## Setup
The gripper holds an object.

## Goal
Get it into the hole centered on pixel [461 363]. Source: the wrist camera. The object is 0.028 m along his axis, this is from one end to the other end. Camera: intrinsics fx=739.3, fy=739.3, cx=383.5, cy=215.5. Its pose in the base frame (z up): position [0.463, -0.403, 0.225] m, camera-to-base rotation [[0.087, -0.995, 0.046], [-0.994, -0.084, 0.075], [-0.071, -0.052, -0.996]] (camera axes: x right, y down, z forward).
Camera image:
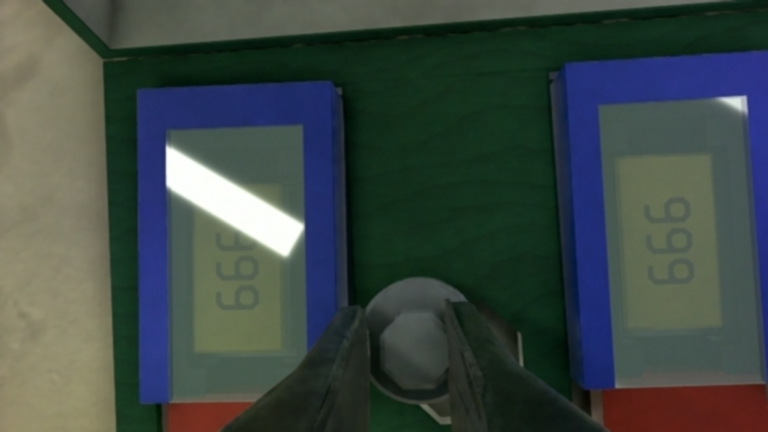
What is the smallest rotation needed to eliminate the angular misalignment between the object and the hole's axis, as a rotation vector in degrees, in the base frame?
[0, 0, 0]

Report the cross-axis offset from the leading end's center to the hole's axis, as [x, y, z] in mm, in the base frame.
[-7.2, -10.3, 0.0]

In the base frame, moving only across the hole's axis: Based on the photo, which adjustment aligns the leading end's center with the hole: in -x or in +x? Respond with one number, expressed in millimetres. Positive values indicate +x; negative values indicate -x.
-7.2

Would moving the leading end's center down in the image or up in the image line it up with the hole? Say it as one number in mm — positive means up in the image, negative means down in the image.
-8.0

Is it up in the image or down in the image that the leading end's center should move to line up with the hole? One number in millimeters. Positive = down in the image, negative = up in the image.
8.0

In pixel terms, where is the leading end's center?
(420, 335)

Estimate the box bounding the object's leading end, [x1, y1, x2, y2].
[362, 276, 479, 393]

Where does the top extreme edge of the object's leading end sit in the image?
(420, 276)

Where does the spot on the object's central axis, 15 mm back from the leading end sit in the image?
(418, 343)

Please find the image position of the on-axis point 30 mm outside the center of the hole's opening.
(467, 385)

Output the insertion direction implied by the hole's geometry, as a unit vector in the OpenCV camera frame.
[0.07, 0.05, 1.00]

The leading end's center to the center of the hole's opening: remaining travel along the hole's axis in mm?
Hard to tell when looking along the axis: about 0 to 19 mm. A side view would settle it.

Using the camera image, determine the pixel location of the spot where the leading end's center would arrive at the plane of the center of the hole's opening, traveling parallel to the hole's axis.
(421, 328)
